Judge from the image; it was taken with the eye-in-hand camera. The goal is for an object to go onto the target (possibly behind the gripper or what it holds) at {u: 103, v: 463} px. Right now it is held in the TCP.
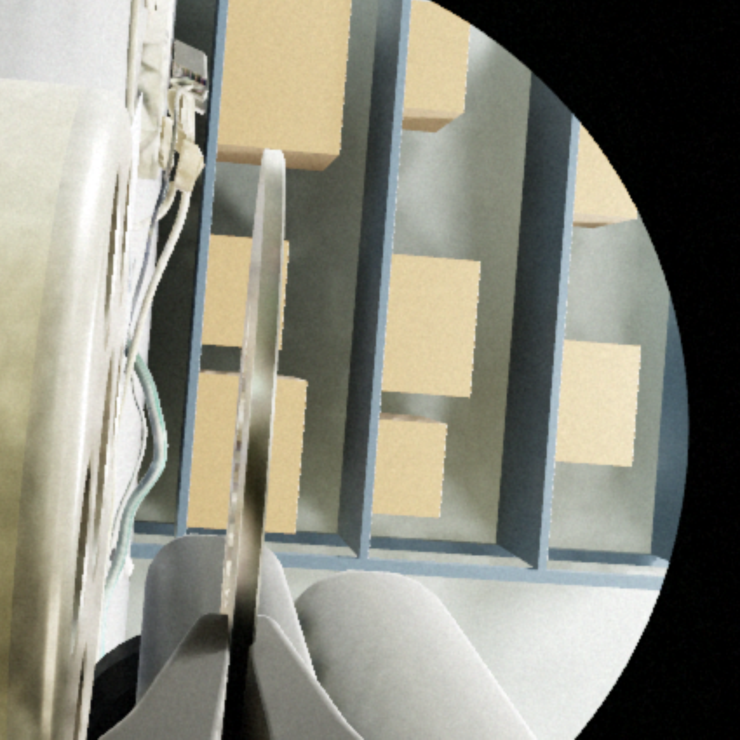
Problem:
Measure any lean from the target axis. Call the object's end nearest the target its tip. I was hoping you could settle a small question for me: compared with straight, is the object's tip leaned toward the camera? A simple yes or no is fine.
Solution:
No
